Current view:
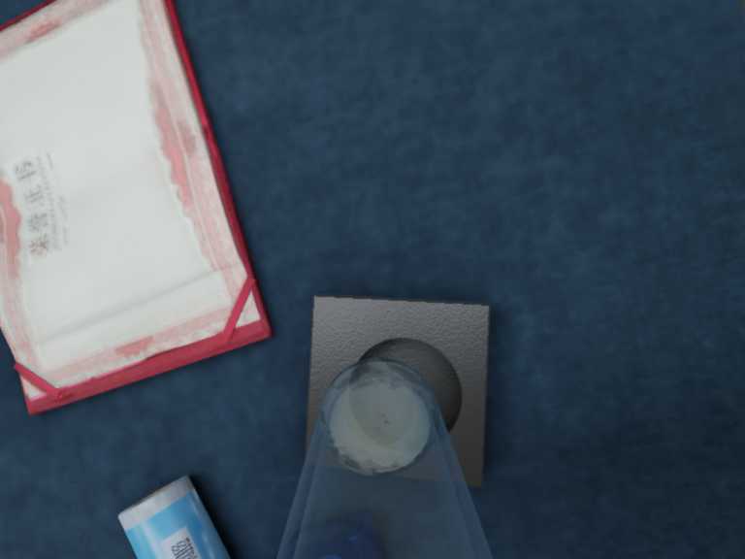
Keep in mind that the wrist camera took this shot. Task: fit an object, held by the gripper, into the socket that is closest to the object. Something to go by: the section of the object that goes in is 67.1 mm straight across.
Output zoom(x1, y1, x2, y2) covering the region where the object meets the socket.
zoom(200, 229, 530, 559)
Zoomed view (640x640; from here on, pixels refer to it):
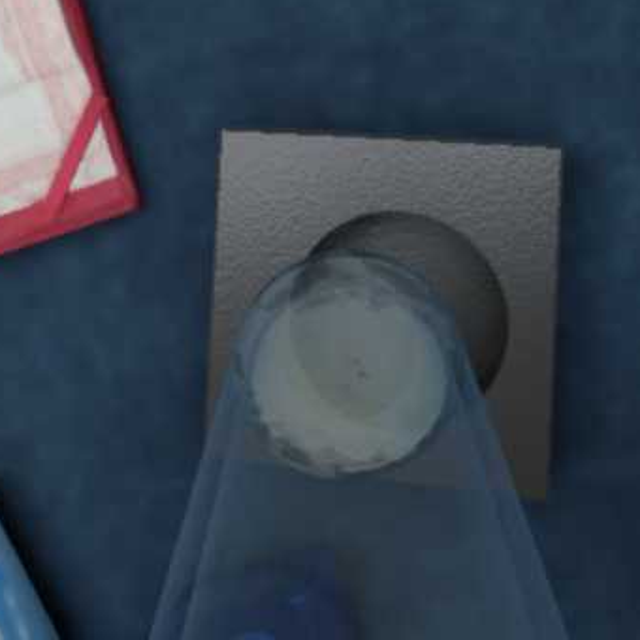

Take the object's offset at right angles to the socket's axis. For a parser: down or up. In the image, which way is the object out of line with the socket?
down

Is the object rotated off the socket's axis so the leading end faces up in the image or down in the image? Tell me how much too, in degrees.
Up, 8°

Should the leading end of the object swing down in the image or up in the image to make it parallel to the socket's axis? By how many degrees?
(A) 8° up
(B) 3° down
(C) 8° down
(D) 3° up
C

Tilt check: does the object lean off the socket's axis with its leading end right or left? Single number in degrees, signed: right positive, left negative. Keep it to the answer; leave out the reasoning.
-12

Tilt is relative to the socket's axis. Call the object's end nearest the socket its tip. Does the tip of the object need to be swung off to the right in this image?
Yes.

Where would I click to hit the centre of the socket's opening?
[395, 321]

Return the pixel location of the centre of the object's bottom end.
[348, 355]

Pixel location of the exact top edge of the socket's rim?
[395, 210]

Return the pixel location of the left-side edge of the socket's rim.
[288, 316]

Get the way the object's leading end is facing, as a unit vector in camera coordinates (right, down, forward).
[0.00, -0.12, 0.99]

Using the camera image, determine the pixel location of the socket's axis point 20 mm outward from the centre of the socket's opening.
[387, 336]

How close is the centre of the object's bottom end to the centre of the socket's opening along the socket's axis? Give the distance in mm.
Hard to tell when looking along the axis: about 4 to 34 mm. A side view would settle it.

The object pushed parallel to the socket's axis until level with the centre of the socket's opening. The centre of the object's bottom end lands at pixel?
[358, 341]

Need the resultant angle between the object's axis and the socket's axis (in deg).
14°
